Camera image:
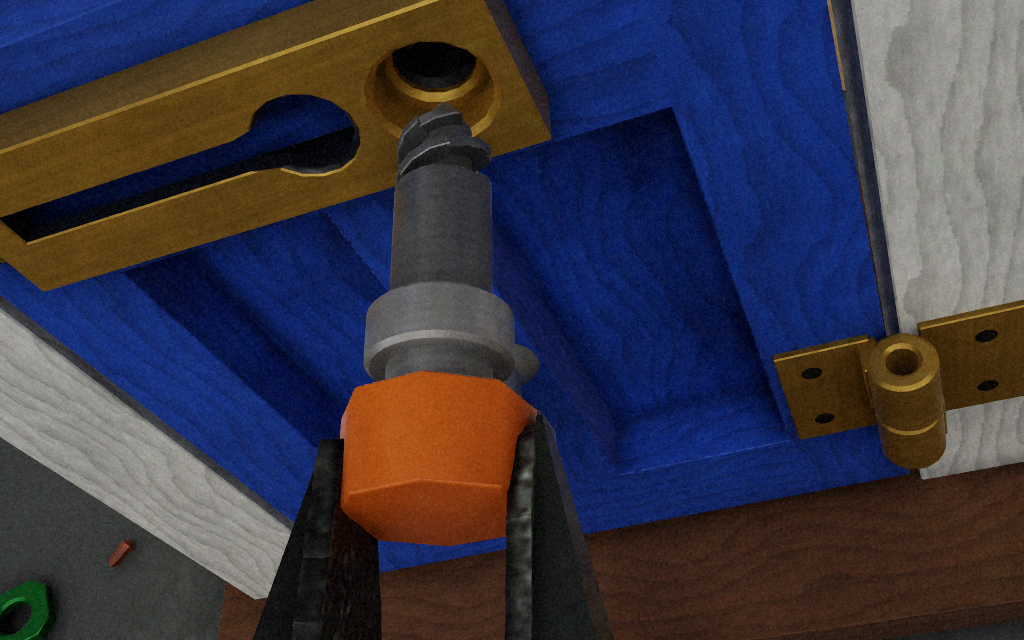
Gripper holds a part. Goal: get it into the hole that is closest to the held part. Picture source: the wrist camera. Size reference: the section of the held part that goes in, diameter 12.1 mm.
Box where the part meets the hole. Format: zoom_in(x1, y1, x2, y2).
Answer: zoom_in(200, 0, 800, 600)
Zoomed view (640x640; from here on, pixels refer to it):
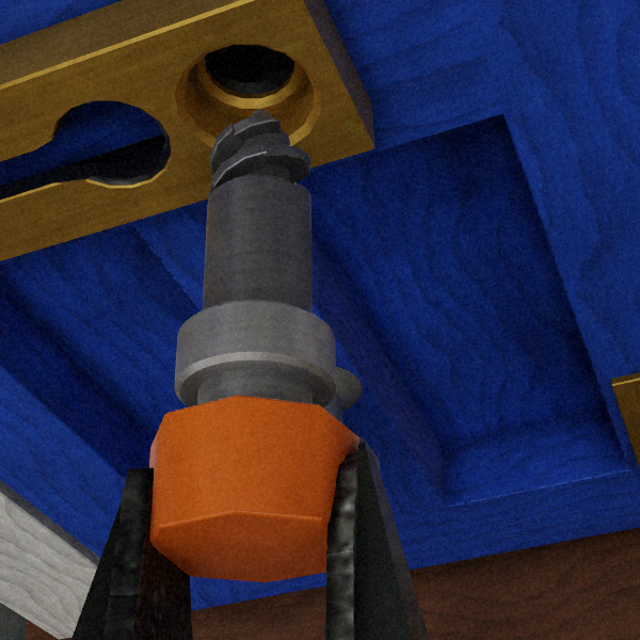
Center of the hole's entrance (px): (248, 100)
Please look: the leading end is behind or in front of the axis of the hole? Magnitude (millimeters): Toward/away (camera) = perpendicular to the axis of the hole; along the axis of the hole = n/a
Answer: In front, 9.5 mm
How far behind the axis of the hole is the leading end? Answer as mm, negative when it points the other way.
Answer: -9.5
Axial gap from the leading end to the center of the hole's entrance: 13.2 mm
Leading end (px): (261, 113)
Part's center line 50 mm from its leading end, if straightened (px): (253, 471)
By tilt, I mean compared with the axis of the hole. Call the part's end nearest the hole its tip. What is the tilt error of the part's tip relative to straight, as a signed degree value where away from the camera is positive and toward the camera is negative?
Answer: -7.8°
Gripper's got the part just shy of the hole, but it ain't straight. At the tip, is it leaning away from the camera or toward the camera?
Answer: Toward
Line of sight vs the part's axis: 49.4°
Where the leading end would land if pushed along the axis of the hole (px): (263, 44)
